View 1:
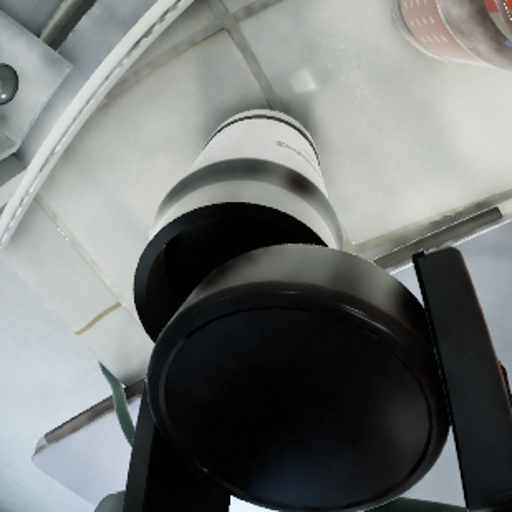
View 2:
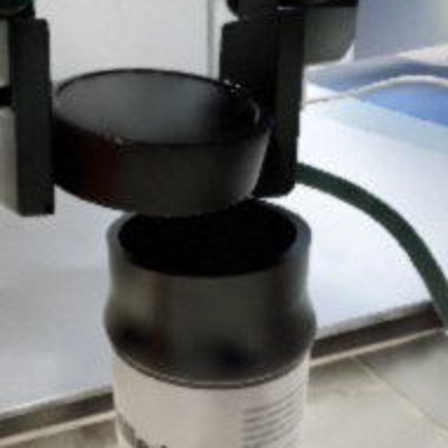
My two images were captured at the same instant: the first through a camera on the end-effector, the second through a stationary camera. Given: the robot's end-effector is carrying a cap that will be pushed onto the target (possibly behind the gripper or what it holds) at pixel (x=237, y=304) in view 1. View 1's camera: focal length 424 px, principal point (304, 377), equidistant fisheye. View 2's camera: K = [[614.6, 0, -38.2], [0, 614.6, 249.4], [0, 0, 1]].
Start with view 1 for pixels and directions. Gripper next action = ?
Swing the cap's rear end 11° right and 4° to the far side, pivoting on its leading end. Move the cap 12 mm left and 4 mm to the near side. Then slide it straight on.
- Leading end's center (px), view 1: (305, 371)
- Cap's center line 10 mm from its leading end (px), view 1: (295, 412)
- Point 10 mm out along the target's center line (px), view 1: (232, 337)
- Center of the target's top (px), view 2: (203, 230)
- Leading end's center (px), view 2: (143, 163)
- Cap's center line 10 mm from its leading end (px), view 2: (150, 119)
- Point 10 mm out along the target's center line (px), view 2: (203, 186)
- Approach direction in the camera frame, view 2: [0.16, 0.89, 0.43]
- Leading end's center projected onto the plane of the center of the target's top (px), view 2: (145, 222)
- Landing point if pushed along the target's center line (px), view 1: (302, 322)

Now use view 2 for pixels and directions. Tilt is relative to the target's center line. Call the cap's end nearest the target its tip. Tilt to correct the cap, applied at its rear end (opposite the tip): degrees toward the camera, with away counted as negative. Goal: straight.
-6°
